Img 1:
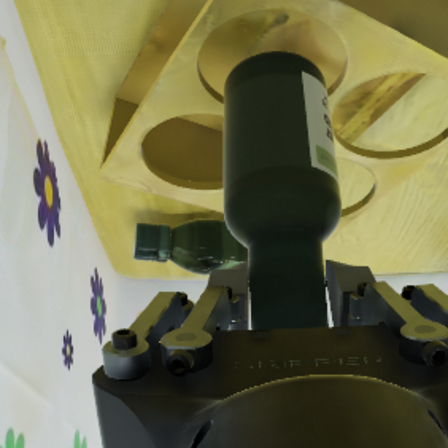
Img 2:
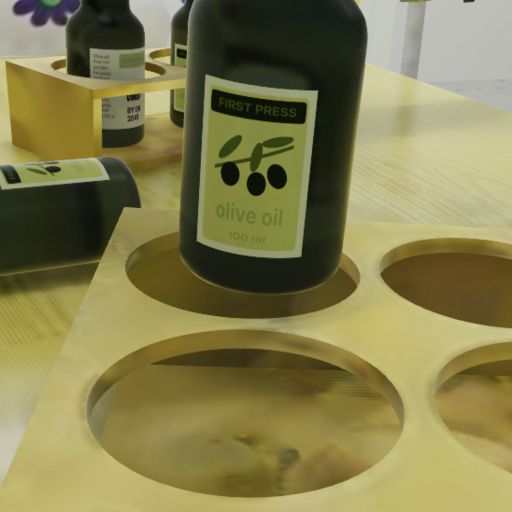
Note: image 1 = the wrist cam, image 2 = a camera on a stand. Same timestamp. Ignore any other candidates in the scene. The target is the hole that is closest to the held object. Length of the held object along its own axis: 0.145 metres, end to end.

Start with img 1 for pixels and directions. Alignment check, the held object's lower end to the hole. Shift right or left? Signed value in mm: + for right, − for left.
-0.5
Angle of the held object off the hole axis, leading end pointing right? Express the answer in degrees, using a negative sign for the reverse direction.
-0.6
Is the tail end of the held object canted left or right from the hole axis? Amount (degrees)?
right, 0.6°
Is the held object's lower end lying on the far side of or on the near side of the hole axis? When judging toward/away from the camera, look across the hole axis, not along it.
far side
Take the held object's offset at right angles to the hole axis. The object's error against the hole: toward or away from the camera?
Away
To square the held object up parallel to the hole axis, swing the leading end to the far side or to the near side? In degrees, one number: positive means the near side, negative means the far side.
-1.2
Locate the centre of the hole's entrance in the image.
[272, 67]
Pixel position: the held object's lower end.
[274, 81]
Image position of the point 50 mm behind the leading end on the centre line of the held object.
[280, 171]
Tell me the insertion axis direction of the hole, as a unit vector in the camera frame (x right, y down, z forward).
[-0.03, -0.84, 0.55]
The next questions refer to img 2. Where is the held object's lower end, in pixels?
[259, 266]
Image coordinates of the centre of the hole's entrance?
[245, 267]
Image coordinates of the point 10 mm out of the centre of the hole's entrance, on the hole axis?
[246, 236]
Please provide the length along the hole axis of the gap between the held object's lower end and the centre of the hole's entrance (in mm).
2.8 mm
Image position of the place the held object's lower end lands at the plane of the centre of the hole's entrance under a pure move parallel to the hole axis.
[259, 275]
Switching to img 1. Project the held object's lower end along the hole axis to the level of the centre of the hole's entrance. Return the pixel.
[274, 77]
